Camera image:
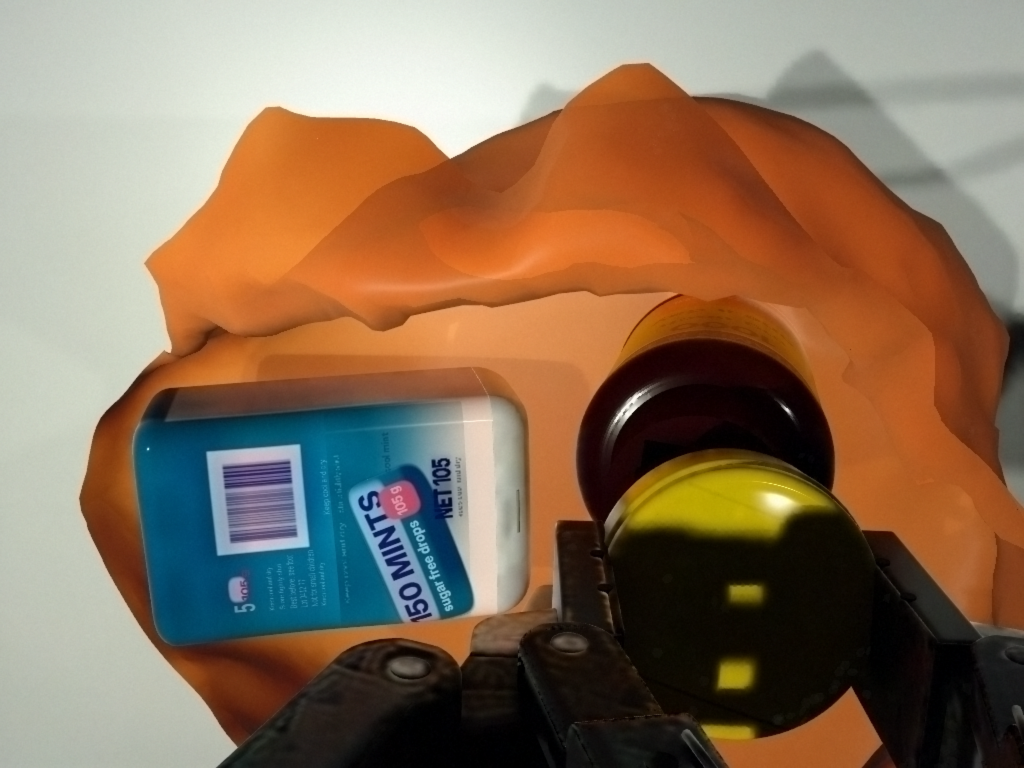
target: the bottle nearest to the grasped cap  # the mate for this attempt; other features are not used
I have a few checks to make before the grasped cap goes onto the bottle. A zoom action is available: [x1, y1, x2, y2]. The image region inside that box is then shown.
[530, 350, 930, 750]
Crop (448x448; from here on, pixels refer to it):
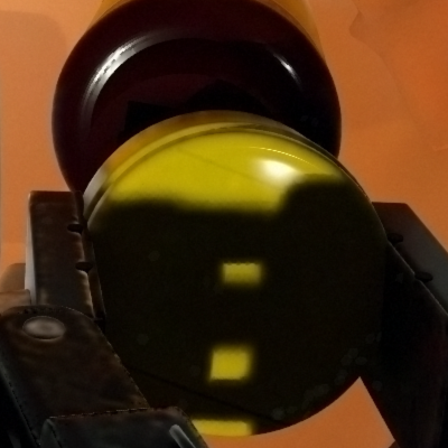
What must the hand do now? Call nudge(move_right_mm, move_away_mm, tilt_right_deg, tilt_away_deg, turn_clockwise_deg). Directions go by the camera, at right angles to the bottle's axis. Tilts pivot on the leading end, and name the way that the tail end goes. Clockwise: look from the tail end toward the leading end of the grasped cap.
nudge(-5.2, -2.9, -10, 5, 0)
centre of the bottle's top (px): (186, 176)
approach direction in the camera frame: [0.21, -0.22, 0.95]
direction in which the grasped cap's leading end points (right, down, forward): [0.02, -0.14, 0.99]
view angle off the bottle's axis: 19 degrees
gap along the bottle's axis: 22.1 mm
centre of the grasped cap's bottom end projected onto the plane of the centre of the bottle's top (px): (218, 198)
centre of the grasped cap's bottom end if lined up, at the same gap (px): (179, 228)
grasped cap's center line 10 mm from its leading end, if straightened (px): (214, 283)
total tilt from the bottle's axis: 12 degrees
